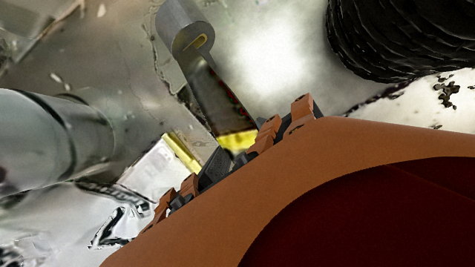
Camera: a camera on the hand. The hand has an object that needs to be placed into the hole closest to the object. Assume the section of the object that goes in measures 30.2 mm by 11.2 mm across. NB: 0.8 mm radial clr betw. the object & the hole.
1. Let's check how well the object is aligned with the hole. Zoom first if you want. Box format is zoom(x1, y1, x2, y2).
zoom(130, 10, 260, 140)
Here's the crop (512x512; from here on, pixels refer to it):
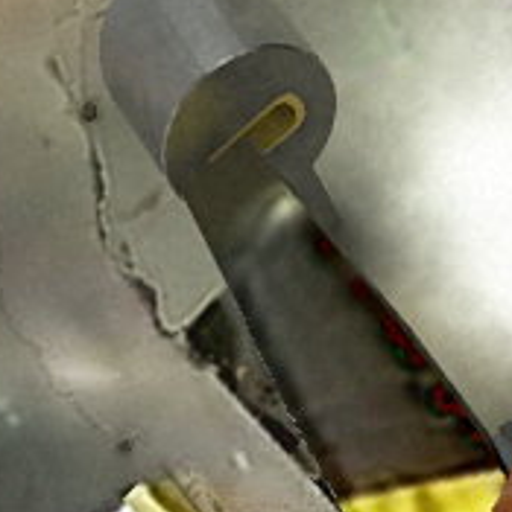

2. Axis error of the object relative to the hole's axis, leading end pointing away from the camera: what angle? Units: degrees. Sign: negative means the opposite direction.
5.7

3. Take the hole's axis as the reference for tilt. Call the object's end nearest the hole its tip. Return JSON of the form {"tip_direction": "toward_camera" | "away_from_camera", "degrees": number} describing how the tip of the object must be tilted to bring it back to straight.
{"tip_direction": "toward_camera", "degrees": 5.7}

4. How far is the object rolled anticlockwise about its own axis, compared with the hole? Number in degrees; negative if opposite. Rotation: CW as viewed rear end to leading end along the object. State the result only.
-0.1

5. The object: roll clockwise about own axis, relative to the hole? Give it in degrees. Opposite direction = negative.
0.1

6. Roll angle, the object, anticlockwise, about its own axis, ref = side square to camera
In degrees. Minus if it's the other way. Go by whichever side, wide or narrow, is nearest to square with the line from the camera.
10.3

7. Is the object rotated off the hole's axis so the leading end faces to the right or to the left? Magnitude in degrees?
0.7 deg right

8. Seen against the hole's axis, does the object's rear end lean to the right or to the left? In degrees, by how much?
0.7 deg left

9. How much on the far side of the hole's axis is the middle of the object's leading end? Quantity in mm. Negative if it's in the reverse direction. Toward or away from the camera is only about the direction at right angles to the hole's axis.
-15

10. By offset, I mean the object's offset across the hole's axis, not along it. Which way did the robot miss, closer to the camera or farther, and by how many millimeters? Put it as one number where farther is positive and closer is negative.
-15 mm

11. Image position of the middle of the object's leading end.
(220, 171)

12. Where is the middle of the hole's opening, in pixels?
(255, 141)

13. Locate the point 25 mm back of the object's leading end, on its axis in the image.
(261, 235)

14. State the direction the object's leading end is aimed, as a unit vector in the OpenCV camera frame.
[-0.54, -0.83, 0.13]

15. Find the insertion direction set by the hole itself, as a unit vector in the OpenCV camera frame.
[-0.55, -0.83, 0.03]

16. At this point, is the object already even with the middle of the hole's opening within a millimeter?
no

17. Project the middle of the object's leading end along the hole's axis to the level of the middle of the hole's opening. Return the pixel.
(199, 139)
